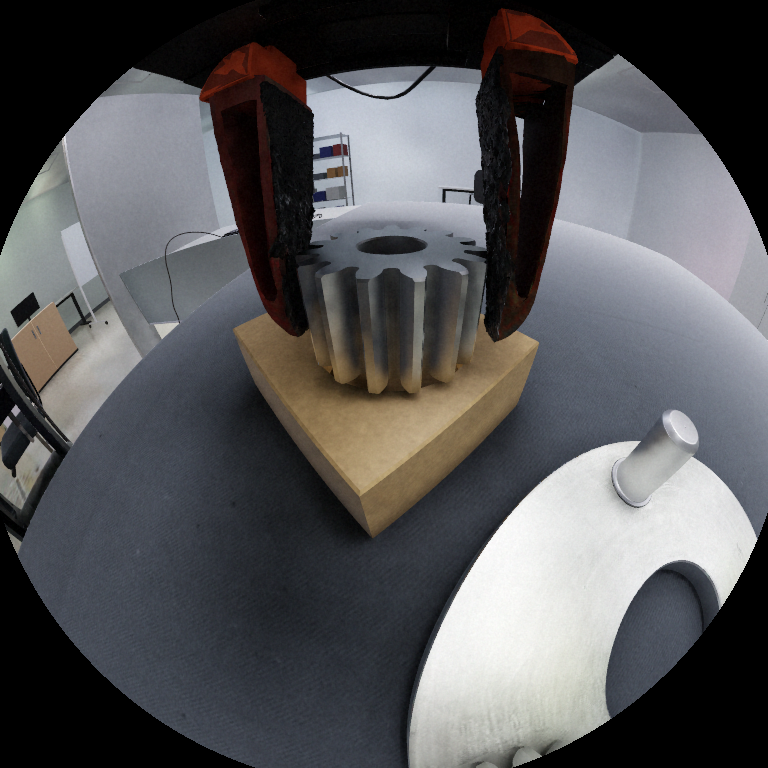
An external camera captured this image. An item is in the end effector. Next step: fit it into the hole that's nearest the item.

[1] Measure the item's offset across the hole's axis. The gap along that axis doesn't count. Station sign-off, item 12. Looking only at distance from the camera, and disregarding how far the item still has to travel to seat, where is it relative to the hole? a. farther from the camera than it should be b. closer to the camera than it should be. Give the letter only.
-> b
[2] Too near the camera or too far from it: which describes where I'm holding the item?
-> Too near the camera.
